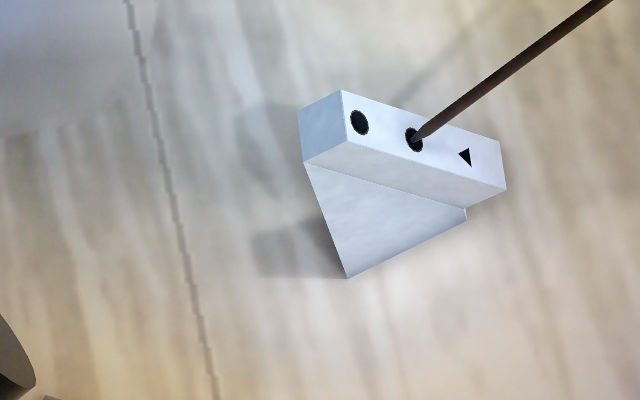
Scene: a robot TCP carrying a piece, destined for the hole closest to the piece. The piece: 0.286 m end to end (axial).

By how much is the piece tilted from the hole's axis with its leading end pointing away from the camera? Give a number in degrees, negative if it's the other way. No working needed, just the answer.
-7
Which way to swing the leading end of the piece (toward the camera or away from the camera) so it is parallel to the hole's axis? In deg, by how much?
Away, 7°
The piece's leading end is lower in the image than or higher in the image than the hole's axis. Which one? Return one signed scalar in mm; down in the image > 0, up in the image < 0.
0.2
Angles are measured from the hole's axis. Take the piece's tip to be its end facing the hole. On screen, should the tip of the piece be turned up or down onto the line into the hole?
up
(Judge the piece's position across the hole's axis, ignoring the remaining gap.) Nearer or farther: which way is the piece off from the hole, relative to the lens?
Nearer
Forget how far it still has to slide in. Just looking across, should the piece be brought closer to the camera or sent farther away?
farther away
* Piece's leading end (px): [410, 142]
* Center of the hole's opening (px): [414, 139]
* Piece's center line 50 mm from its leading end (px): [503, 73]
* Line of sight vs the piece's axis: 62°
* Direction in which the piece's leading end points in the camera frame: [-0.69, 0.51, 0.51]
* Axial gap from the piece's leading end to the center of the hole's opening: 0.4 mm
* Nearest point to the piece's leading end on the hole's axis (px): [414, 139]
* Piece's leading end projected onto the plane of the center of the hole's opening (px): [409, 142]
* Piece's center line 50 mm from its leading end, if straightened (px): [507, 95]
